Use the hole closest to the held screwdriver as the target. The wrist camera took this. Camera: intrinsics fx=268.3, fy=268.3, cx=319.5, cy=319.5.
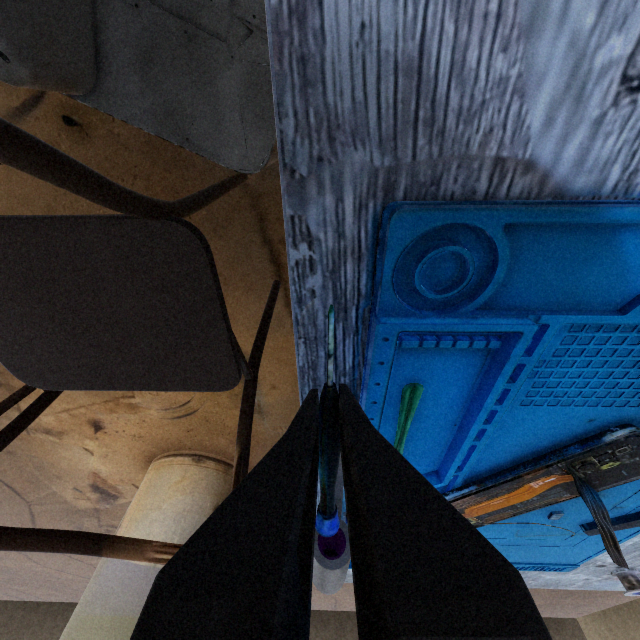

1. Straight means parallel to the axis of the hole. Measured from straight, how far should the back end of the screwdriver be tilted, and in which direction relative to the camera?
14.2°, toward the camera

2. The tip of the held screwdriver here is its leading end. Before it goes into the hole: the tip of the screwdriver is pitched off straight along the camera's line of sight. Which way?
Toward the lens

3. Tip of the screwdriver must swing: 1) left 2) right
1

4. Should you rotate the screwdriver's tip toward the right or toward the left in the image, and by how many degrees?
Toward the left, 2.7°

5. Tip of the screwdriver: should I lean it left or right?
Left.

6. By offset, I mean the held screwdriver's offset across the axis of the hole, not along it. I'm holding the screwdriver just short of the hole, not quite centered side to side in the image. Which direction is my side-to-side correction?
Rightward.

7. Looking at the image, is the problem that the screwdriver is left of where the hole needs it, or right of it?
It's left of it.
